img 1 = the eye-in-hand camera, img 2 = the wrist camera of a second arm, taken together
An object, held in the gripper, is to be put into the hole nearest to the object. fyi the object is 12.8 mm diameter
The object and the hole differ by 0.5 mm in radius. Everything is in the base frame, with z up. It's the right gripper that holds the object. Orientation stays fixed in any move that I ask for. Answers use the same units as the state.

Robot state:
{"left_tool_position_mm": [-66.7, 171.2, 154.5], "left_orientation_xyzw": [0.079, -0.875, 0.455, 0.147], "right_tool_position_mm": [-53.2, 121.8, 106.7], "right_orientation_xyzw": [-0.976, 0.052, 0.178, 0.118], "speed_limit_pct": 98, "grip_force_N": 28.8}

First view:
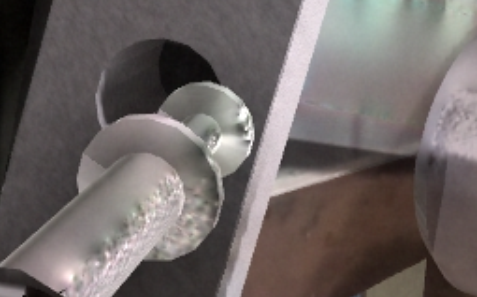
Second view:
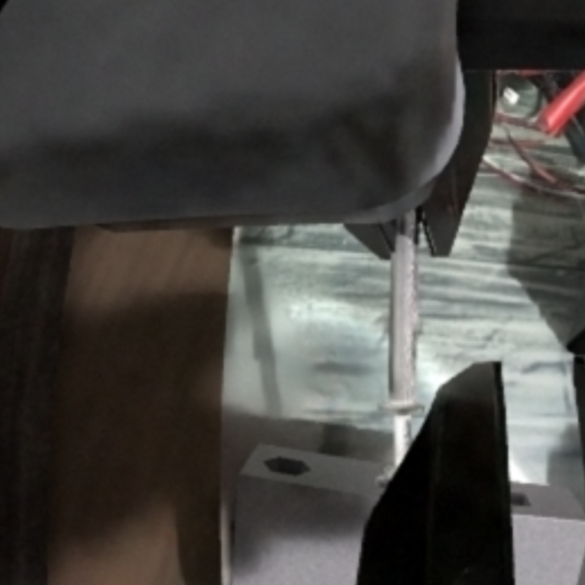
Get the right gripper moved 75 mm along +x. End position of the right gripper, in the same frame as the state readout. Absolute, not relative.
[21.8, 121.8, 106.7]
